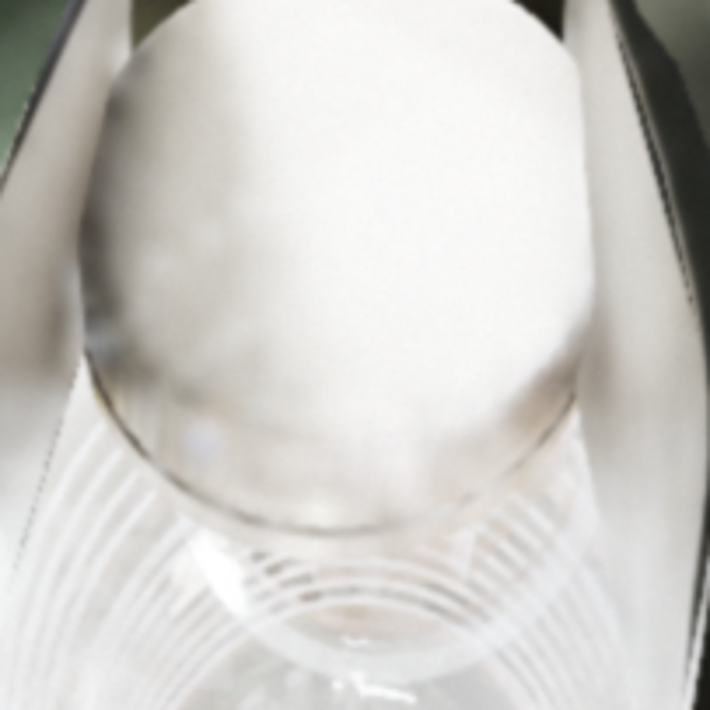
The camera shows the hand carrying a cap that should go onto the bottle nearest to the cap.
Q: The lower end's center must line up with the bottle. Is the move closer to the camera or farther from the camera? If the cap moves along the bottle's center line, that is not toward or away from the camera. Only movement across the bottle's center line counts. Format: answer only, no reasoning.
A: farther
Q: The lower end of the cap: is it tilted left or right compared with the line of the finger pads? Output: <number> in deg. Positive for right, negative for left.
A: 1
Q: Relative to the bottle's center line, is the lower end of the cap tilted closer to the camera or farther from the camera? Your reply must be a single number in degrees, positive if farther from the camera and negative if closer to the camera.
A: -5
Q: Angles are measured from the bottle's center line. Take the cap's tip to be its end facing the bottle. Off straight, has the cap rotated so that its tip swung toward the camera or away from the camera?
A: Toward the camera
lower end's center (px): (346, 280)
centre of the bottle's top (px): (401, 342)
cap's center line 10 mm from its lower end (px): (351, 176)
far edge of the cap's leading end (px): (366, 64)
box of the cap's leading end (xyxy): [82, 65, 601, 561]
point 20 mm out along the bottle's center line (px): (417, 183)
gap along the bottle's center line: 12.9 mm
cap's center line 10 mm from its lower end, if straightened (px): (350, 191)
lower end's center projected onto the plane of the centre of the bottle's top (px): (342, 375)
